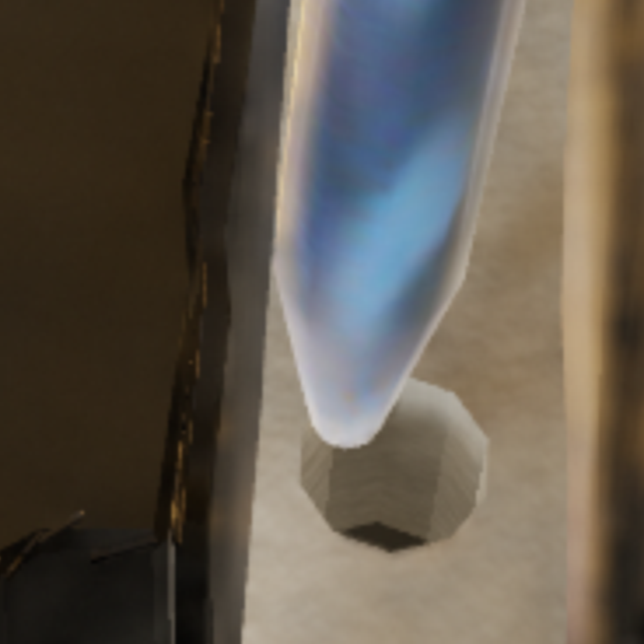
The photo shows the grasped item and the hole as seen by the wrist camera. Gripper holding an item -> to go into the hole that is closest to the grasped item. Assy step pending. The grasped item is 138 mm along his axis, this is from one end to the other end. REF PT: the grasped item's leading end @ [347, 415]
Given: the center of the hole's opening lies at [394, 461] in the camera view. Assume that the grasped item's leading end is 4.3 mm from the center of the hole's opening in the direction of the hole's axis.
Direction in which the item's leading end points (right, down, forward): [-0.06, 0.59, 0.80]
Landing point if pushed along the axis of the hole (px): [343, 448]
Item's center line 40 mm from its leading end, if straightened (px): [393, 29]
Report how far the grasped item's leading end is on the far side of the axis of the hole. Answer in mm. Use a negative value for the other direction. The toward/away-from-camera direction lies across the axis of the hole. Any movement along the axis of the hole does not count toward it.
0
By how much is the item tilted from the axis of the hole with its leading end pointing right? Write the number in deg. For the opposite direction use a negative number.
0
